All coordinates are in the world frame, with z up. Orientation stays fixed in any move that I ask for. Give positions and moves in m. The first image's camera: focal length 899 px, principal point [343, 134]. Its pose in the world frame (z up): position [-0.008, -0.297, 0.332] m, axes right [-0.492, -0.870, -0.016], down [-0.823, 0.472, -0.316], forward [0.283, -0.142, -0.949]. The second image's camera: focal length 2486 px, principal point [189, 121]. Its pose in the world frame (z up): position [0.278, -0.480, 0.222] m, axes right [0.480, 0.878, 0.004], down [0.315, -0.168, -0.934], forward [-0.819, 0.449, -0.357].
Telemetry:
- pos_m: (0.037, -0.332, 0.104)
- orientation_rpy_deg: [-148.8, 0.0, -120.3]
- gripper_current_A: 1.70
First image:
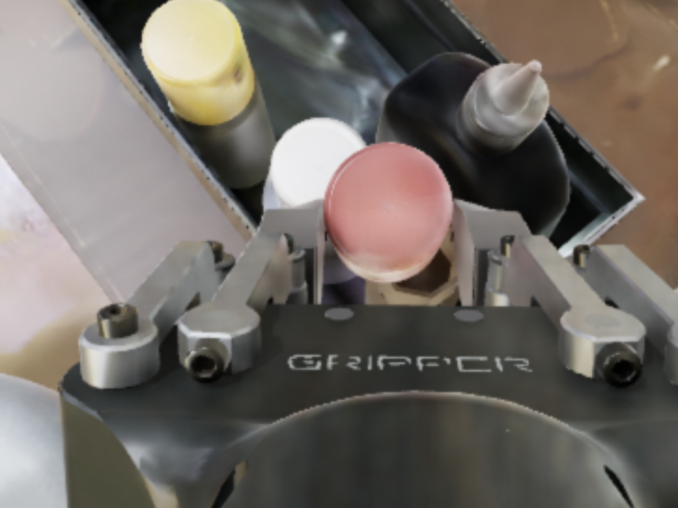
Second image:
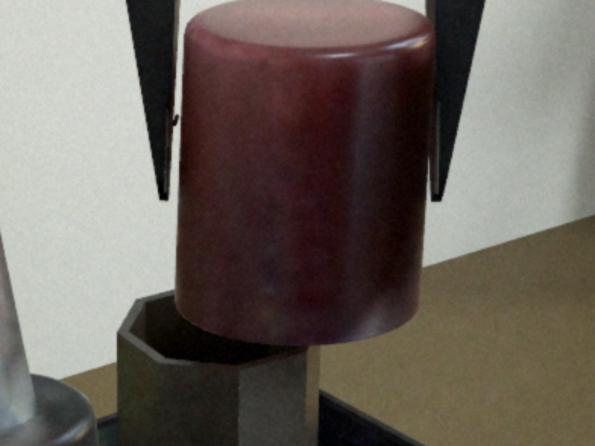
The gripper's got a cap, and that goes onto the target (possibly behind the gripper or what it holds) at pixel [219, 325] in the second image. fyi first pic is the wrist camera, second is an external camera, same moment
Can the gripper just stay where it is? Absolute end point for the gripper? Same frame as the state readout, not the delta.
(0.037, -0.332, 0.104)
